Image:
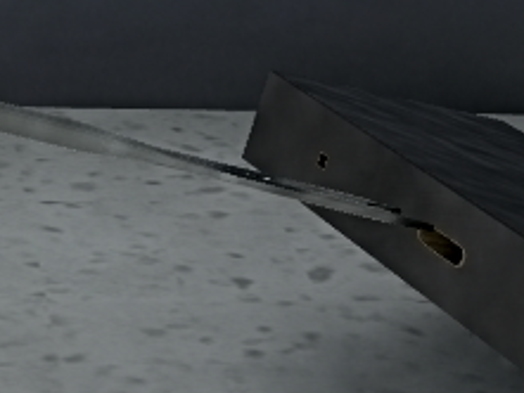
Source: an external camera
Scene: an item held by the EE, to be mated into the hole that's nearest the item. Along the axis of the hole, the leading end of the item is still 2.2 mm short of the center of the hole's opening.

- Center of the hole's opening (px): (441, 244)
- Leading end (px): (415, 219)
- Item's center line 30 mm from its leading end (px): (160, 156)
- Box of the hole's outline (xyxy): [420, 224, 462, 264]
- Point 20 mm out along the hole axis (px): (271, 214)
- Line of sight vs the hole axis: 54°
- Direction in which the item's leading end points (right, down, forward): [0.80, 0.27, 0.54]
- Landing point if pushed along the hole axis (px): (432, 223)

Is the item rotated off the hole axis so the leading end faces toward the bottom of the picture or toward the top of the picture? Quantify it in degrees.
Down, 3°

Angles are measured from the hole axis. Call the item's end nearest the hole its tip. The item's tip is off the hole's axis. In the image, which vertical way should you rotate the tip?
Up

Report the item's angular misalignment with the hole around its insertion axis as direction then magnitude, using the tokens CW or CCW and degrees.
CCW 6

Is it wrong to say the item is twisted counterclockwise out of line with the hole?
No

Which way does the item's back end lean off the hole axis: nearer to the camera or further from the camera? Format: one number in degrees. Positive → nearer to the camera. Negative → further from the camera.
2

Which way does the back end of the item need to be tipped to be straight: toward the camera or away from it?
The back end needs to be tipped away from the camera.

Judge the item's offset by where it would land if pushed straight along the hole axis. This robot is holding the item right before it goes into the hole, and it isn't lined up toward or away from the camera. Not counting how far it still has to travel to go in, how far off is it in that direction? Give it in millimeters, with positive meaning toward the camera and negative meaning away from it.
-2.0 mm

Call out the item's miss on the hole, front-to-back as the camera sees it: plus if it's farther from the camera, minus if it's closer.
+2.0 mm
